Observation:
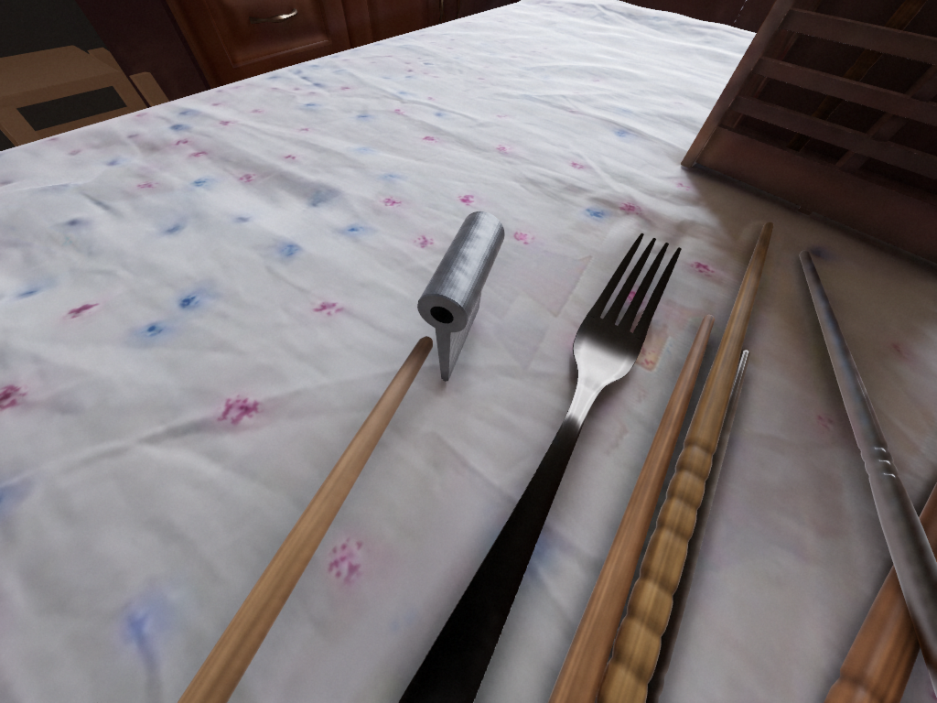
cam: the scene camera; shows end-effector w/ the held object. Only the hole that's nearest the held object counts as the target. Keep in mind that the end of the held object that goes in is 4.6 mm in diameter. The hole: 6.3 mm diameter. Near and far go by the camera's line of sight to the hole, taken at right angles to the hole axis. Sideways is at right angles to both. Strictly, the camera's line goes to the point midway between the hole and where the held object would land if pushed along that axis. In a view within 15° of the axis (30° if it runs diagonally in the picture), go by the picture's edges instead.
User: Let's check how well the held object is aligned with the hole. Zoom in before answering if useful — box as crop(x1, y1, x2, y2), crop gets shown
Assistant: crop(340, 290, 510, 460)
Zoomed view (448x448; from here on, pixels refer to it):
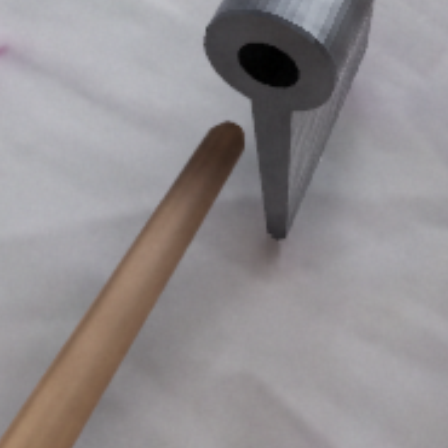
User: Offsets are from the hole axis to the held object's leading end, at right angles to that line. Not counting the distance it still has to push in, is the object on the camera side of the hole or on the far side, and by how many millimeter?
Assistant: On the far side, 4.9 mm.
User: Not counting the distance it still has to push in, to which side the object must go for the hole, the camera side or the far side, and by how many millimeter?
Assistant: To the camera side, 4.9 mm.
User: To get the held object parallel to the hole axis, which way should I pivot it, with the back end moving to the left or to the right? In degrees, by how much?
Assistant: 4 deg right
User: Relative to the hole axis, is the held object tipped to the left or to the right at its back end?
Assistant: Left
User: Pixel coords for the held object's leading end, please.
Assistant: x=233, y=129
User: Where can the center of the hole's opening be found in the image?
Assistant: x=268, y=65
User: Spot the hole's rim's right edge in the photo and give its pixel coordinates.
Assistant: x=298, y=81
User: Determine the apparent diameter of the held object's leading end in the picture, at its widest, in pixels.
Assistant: 41
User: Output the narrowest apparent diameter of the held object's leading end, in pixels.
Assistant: 20
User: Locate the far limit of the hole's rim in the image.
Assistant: x=260, y=82
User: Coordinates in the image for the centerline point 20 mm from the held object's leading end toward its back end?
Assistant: x=126, y=301
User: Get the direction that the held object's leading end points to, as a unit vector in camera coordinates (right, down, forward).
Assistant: [0.39, -0.76, 0.52]
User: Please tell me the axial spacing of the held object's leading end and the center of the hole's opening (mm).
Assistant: 5.2
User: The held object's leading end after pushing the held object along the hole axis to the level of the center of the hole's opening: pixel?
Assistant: x=253, y=89
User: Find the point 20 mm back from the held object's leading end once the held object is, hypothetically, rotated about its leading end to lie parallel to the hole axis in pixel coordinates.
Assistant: x=142, y=308
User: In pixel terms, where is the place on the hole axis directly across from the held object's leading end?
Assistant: x=248, y=106
